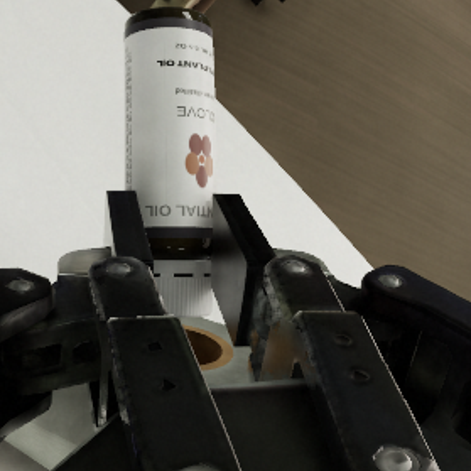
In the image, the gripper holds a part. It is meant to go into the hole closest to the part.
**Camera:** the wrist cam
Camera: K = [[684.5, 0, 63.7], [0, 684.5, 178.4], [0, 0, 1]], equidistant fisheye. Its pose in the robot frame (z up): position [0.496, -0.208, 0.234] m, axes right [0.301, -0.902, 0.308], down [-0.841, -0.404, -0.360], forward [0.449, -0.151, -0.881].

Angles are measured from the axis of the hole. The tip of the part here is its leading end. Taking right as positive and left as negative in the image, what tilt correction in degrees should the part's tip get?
-8°
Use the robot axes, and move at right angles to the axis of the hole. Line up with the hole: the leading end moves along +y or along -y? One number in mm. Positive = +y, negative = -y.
-4
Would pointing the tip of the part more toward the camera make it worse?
Yes
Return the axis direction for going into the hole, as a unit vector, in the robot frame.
[-0.76, -0.34, -0.55]
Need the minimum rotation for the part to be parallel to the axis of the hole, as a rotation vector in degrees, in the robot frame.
[7, -18, 2]
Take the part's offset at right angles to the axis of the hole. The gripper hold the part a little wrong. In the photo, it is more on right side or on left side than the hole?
Left side
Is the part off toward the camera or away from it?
toward
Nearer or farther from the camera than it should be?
nearer
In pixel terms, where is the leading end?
[170, 315]
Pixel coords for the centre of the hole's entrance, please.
[177, 345]
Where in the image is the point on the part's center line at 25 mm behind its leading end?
[170, 217]
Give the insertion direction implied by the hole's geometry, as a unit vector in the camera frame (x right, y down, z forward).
[-0.09, 0.98, 0.19]
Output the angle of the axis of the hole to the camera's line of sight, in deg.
66
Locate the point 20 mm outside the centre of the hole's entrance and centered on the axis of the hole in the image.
[187, 274]
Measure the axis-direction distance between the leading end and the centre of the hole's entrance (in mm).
10
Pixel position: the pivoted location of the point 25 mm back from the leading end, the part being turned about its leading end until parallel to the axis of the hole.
[183, 220]
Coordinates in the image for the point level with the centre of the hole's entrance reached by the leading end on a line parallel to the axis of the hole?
[164, 351]
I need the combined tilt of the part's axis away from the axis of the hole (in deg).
19
